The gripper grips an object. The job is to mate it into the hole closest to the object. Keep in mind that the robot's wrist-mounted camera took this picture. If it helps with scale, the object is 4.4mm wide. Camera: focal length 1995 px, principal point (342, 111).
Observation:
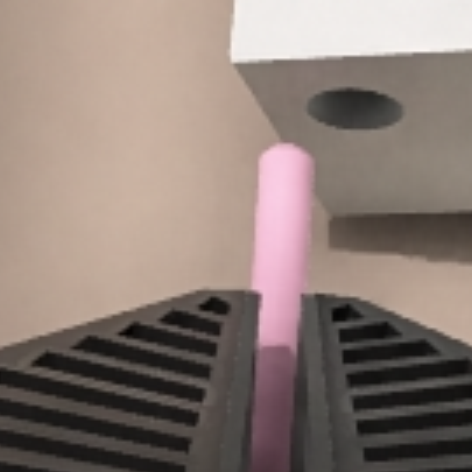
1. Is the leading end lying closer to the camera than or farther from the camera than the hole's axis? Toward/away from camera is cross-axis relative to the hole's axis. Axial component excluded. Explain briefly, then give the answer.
Leading end at (287, 151), hole at (354, 109)
Gap along the axis ≈ 5.2 mm
Pushed straight in, it lands at (292, 93)
Its miss has a component of 11.9 px closer to the camera
Scale that way ≈ 5.01 px/mm
Offset = 11.9 / 5.01 = 2.4 mm
=> Closer
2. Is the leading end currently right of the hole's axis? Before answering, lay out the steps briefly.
Leading end at (287, 151), hole at (354, 109)
Gap along the axis ≈ 5.2 mm
Pushed straight in, it lands at (292, 93)
Its miss has a component of 63.8 px left
Scale that way ≈ 11.96 px/mm
Offset = 63.8 / 11.96 = 5.3 mm
=> No
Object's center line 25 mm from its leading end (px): (269, 449)
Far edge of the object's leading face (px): (287, 161)
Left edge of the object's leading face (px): (260, 149)
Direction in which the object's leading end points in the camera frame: [0.04, -0.91, 0.42]
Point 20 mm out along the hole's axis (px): (340, 336)
